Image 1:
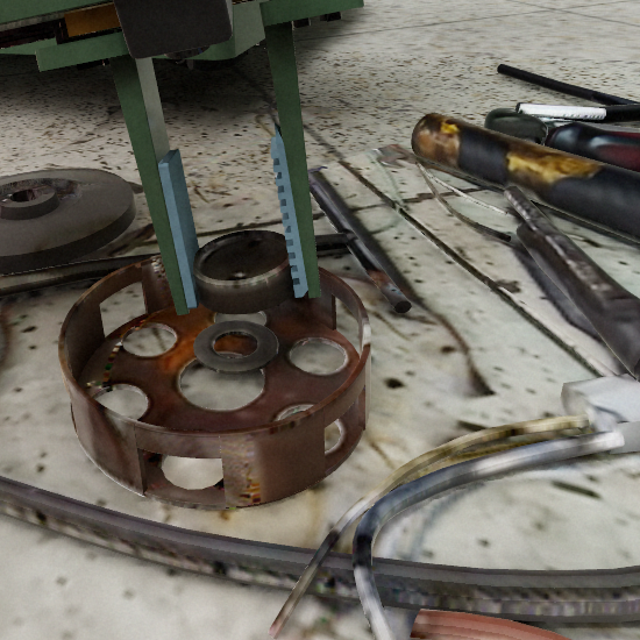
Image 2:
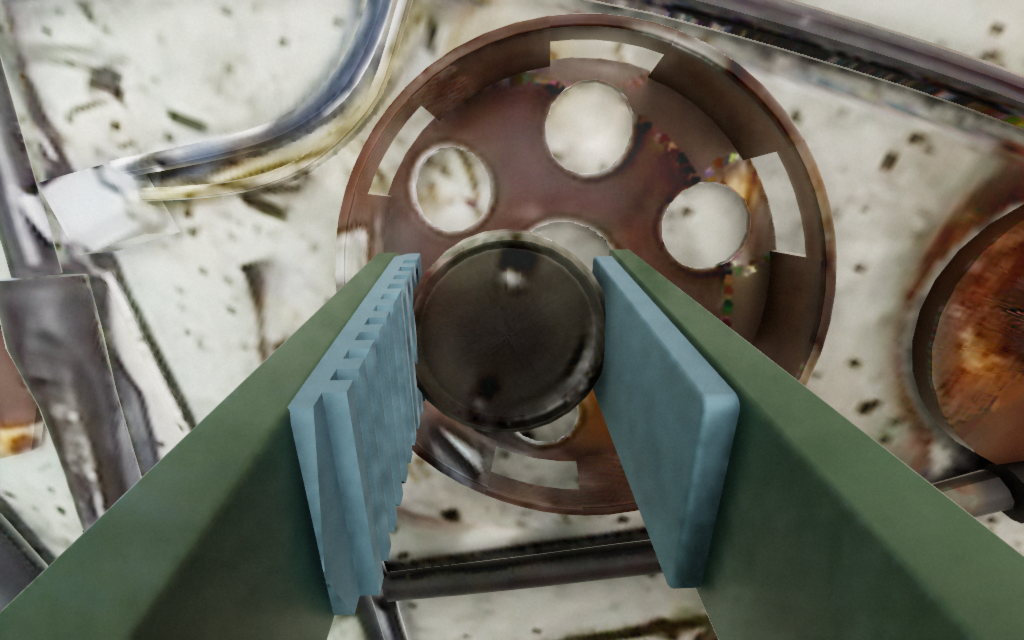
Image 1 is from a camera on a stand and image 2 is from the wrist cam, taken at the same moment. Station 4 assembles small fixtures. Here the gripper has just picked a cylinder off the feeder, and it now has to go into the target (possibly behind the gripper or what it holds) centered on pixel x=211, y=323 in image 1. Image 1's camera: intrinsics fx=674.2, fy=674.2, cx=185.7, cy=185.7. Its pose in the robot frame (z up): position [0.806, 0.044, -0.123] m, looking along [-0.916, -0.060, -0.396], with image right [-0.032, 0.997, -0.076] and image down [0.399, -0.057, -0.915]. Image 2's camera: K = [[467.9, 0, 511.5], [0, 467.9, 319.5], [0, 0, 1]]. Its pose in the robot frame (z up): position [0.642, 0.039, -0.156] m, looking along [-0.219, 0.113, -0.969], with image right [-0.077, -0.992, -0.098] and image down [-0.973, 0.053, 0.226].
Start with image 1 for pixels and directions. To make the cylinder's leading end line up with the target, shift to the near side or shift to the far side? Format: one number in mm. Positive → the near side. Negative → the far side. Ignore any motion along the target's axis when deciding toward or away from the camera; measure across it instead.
1.9
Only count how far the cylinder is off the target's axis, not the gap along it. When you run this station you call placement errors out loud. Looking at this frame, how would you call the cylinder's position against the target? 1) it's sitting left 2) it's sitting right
2
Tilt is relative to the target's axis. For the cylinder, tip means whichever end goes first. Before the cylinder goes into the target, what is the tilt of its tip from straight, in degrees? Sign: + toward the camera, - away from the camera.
+1.9°
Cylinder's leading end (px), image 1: [248, 285]
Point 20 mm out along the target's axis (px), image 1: [207, 269]
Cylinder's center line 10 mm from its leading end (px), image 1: [243, 257]
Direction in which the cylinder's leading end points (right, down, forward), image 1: [0.21, 0.91, 0.35]
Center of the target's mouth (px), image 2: [573, 294]
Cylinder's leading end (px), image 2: [505, 321]
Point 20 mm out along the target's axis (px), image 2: [576, 316]
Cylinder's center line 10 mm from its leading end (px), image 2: [506, 337]
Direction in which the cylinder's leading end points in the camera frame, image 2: [-0.04, -0.25, 0.97]
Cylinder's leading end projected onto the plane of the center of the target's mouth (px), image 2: [512, 307]
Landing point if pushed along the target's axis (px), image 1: [250, 317]
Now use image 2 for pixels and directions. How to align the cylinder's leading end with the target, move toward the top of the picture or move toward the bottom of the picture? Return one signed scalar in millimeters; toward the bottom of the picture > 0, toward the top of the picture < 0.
-2.9
